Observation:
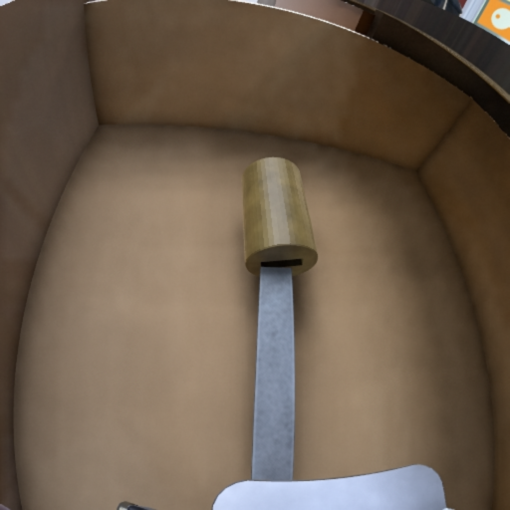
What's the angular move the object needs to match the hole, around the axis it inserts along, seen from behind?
5 degrees counterclockwise

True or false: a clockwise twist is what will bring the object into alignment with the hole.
False

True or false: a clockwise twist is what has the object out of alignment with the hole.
True

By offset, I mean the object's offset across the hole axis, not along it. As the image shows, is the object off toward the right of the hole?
No

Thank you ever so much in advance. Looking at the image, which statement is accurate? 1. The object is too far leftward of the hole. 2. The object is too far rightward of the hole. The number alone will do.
1

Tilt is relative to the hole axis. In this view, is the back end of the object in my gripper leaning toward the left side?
Yes

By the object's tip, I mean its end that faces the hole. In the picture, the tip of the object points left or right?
right

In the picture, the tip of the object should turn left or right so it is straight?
left
